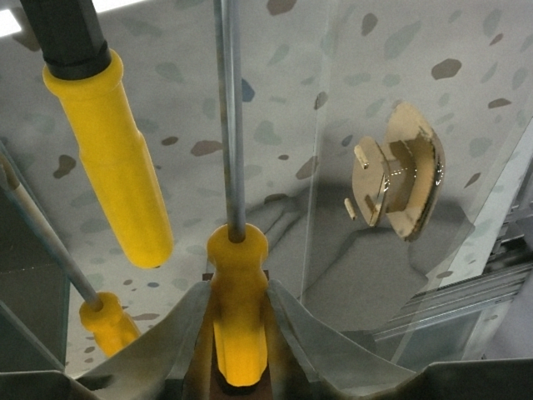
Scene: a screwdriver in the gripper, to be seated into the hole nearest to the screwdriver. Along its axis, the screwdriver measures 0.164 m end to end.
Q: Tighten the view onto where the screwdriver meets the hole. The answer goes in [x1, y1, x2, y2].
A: [140, 200, 340, 400]
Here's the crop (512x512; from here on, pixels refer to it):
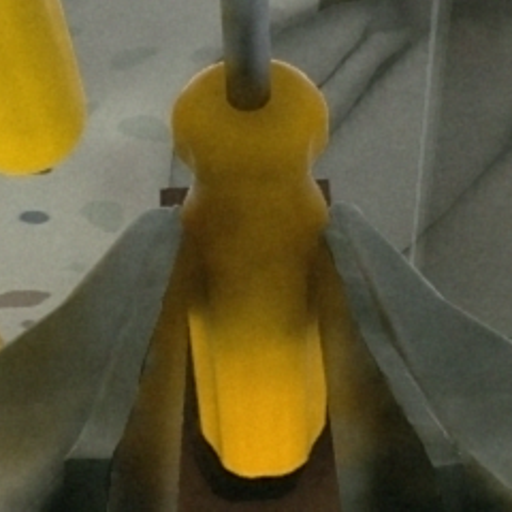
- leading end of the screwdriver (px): [263, 426]
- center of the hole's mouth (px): [252, 439]
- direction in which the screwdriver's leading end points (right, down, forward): [-0.01, 0.77, 0.64]
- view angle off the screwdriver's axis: 30°
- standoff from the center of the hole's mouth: 4.1 mm
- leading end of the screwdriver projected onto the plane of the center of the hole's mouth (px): [264, 436]
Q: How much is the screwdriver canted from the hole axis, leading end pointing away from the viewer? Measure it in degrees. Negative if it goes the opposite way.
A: -9
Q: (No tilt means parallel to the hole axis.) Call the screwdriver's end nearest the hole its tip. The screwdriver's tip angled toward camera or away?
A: toward
